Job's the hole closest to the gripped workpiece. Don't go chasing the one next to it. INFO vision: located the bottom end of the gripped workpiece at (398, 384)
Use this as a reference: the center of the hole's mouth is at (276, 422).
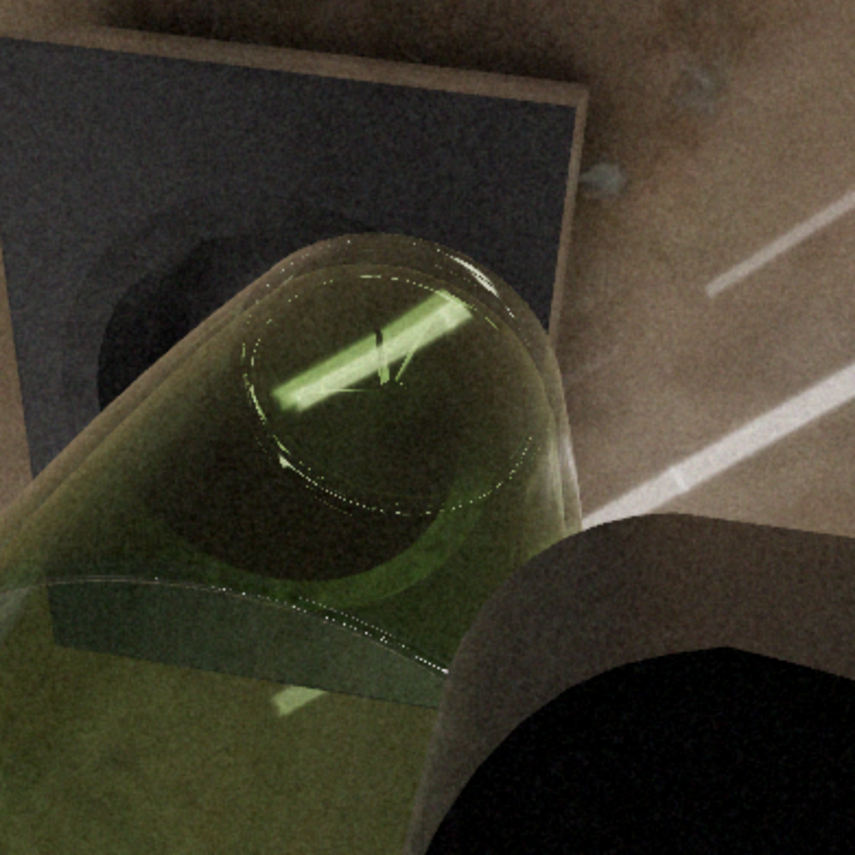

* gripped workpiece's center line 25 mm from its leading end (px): (366, 466)
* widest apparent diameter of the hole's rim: 383 px
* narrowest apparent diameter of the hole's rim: 323 px
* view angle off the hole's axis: 31°
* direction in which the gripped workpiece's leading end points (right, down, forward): [0.13, -0.62, 0.77]
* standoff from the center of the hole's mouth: 12 mm
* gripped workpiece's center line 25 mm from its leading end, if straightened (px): (363, 439)
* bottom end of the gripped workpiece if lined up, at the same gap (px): (256, 445)
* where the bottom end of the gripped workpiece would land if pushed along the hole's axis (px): (411, 363)

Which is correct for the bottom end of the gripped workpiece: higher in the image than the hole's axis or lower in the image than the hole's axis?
higher

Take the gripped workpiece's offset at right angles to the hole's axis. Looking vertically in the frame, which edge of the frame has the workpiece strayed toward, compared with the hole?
The top edge

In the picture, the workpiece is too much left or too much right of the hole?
Too much right

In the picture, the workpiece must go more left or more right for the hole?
More left

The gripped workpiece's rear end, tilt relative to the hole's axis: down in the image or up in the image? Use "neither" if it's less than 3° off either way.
down
